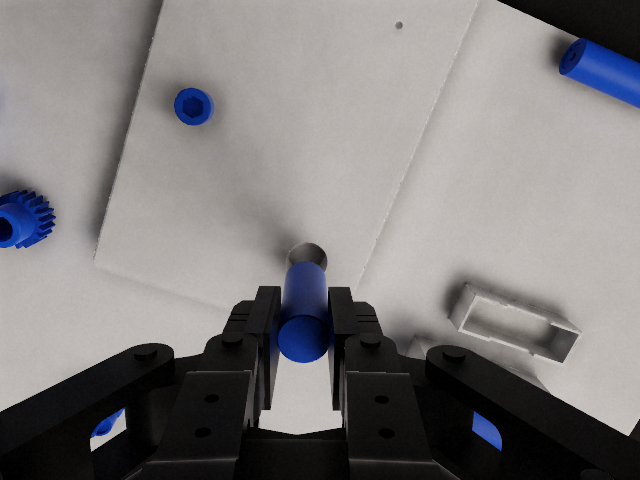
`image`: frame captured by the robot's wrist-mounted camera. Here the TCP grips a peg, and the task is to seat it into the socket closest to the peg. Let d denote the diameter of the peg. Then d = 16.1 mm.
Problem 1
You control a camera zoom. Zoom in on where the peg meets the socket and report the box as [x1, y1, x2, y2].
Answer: [230, 200, 380, 350]
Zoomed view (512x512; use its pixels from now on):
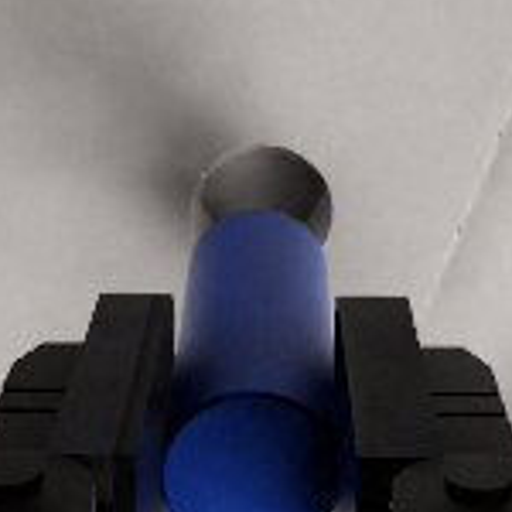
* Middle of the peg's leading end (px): (258,273)
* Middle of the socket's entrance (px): (262,212)
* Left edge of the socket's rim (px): (192,216)
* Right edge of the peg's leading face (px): (327,269)
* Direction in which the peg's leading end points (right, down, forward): [-0.02, -0.28, 0.96]
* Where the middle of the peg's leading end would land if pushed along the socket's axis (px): (256,242)
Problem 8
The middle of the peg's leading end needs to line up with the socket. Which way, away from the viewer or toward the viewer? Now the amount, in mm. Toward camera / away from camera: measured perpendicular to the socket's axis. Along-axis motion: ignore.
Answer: Toward, 3.9 mm
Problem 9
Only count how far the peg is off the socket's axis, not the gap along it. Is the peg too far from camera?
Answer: Yes
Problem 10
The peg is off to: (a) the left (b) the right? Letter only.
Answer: a
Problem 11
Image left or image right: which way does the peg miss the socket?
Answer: Image left
